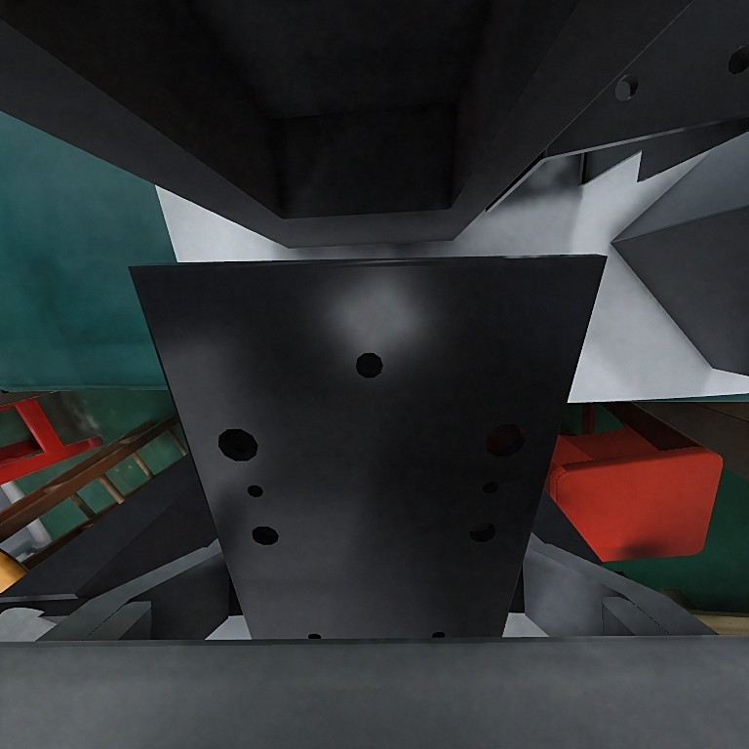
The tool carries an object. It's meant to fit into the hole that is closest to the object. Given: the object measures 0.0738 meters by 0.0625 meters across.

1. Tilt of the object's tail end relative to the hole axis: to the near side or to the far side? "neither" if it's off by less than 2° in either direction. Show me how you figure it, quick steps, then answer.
If it were straight, the object would be seen about 85° from end-on
It's seen about 86° from end-on
Its tail end leans 86 - 85 = 1° to the far side, so its leading end points to the near side
Answer: neither
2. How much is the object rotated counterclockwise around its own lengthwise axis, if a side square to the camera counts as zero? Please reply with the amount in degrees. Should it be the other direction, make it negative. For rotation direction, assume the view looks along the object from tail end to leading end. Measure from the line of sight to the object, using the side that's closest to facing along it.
+1
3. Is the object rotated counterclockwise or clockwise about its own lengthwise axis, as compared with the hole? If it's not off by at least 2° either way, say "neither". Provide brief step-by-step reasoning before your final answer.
Across its leading end, its midline runs from [258, 281] to [482, 277]
Matched to the hole, that would run from [263, 282] to [486, 276]
So it's rolled about 5° clockwise
Answer: clockwise
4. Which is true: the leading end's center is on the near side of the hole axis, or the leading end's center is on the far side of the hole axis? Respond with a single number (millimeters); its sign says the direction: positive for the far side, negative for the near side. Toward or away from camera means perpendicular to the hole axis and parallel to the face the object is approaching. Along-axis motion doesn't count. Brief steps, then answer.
Leading end at [370, 279], hole at [342, 155]
Gap along the axis ≈ 26.4 mm
Pushed straight in, it lands at [367, 161]
Its miss has a component of 6.0 px to the far side
Scale that way ≈ 2.47 px/mm
Offset = 6.0 / 2.47 = 2.4 mm
Answer: +2.4
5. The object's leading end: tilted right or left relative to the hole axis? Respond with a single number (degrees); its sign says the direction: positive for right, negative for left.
0
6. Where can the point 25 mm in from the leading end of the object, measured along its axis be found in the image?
[372, 365]
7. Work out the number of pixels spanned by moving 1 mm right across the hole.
4.3
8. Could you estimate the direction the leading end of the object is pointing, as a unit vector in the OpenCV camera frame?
[-0.02, -0.95, -0.32]
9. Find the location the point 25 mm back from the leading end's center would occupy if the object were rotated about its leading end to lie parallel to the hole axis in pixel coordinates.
[373, 365]
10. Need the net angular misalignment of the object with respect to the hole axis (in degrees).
1
